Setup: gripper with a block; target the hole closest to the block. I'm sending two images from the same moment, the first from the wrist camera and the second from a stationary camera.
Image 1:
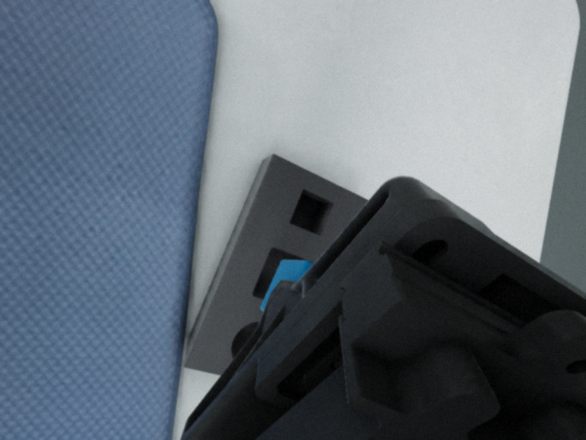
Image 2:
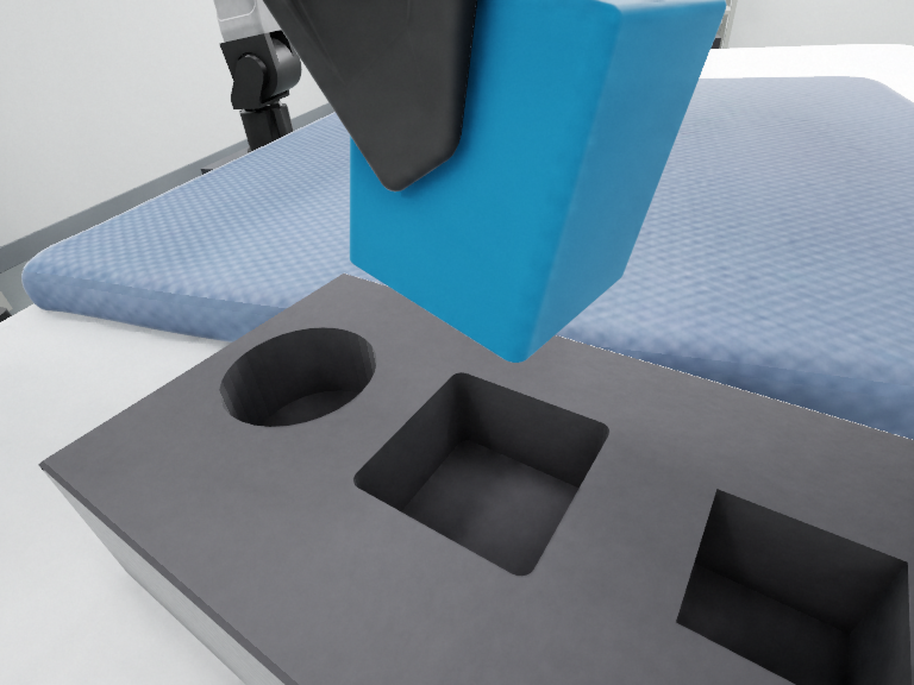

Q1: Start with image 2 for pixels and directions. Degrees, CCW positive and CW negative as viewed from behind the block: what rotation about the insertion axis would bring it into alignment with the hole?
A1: 6°
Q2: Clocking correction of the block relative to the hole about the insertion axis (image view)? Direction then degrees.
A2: CCW 6 deg
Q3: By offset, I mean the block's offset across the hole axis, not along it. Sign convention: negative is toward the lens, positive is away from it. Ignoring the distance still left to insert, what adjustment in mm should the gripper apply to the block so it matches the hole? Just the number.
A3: -4
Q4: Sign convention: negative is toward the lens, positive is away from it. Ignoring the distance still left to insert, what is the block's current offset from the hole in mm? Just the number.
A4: 4
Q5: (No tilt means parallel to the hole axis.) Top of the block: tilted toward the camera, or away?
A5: Toward
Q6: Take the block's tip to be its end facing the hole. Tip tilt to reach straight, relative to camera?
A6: 5° toward the camera.
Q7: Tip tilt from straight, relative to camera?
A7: 5° away from the camera.
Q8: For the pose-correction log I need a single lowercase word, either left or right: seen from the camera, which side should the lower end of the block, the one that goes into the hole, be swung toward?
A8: right
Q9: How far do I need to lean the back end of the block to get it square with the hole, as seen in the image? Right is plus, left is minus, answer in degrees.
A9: -11°
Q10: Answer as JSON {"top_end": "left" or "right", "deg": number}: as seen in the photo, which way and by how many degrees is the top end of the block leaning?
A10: {"top_end": "right", "deg": 11}
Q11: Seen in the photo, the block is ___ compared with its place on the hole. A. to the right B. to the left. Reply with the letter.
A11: A
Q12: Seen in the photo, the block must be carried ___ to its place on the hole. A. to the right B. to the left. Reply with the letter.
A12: B
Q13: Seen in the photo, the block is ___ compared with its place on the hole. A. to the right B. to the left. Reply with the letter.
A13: A
